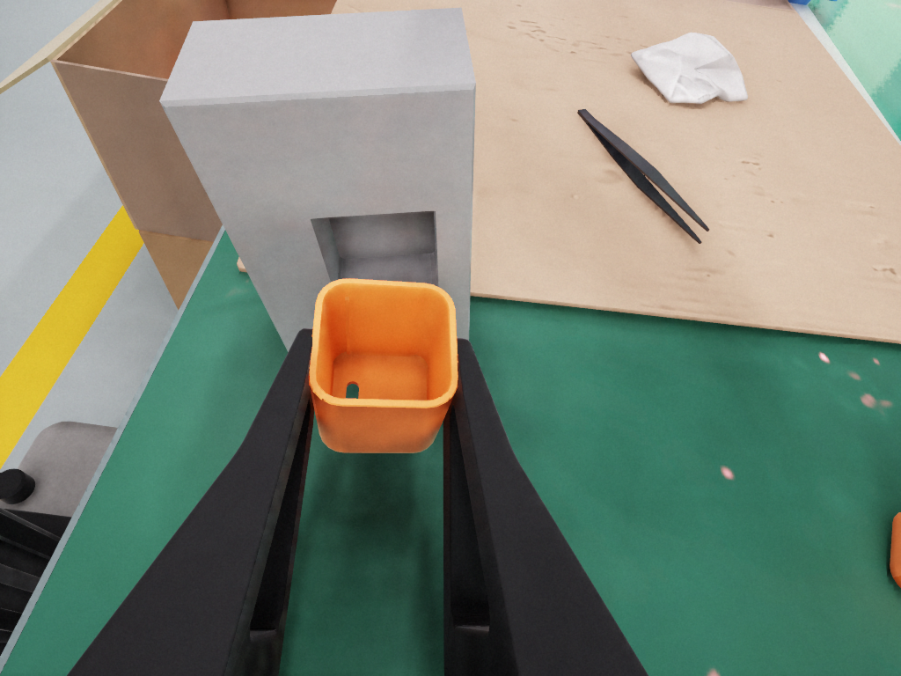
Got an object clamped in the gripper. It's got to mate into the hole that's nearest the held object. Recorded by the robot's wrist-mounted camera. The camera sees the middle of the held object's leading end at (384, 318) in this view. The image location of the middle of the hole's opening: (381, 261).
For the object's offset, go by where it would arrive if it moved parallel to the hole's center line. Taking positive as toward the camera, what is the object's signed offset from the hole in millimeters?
+2.0 mm

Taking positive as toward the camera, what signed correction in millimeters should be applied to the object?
-2.0 mm

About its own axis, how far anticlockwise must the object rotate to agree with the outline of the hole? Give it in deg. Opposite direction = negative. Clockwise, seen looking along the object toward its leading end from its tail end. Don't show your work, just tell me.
+10

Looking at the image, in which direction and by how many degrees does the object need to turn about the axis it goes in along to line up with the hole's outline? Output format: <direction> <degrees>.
counterclockwise 10

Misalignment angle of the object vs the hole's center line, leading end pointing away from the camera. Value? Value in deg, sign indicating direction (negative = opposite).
-4

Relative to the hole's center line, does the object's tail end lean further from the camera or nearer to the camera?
further

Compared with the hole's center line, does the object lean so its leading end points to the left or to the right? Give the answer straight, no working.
right

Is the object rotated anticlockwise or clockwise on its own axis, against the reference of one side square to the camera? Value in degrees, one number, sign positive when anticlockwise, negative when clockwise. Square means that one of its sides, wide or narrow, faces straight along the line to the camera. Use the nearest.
-2
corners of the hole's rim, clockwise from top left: (310, 218), (435, 210), (439, 296), (337, 303)
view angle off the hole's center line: 47 degrees
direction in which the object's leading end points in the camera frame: [-0.04, -0.87, 0.50]
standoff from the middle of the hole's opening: 0.0221 m
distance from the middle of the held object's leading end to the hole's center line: 0.0021 m
